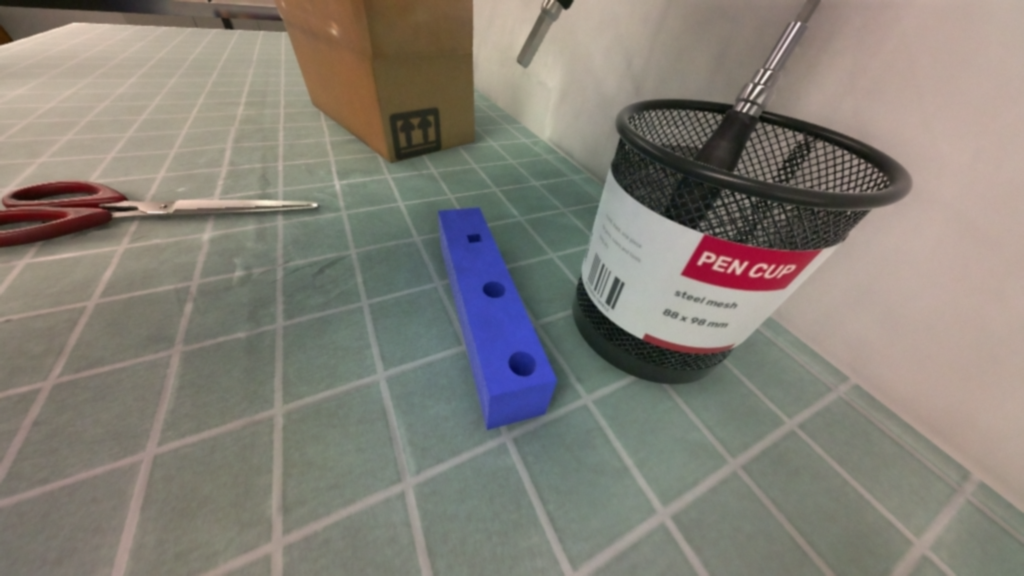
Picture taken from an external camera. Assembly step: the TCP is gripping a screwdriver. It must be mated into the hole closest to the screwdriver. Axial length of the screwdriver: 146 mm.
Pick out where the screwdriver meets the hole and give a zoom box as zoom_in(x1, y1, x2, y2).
zoom_in(290, 10, 690, 410)
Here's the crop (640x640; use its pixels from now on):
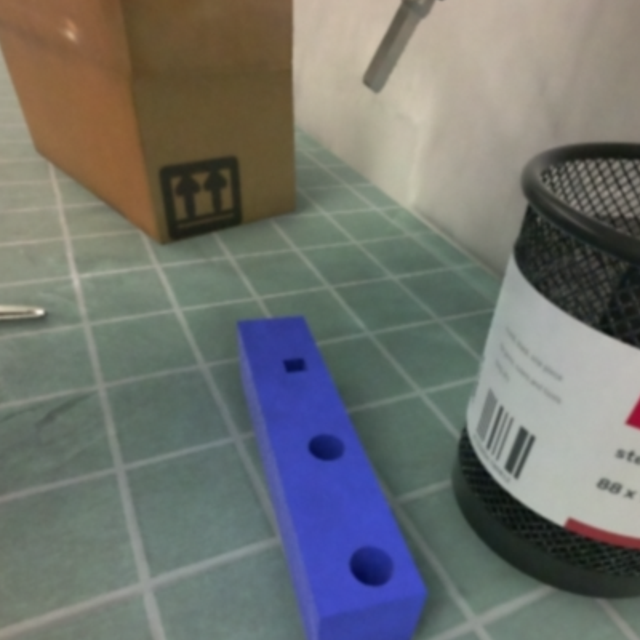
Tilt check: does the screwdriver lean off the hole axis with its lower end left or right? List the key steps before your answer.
Lower end at (370, 88)
10 mm back along its center line: (403, 26)
If it were straight, that would be at (376, 14)
The difference has a component of 28.2 px right
At about 6.11 px/mm, that's 28.2 / 6.11 = 4.6 mm
Its top leans asin(4.6 / 10) = 27° that way, so its lower end points left
Answer: Left
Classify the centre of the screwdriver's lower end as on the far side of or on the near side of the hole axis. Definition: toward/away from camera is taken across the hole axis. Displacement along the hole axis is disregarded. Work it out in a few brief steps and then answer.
Lower end at (370, 88), hole at (326, 447)
Gap along the axis ≈ 84.9 mm
Pushed straight in, it lands at (338, 439)
Its miss has a component of 8.9 px to the far side
Scale that way ≈ 2.42 px/mm
Offset = 8.9 / 2.42 = 3.7 mm
Answer: Far side
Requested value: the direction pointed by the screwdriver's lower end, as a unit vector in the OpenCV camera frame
[-0.54, 0.64, 0.54]
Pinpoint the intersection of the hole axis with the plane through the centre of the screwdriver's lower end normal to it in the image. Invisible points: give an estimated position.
(351, 90)
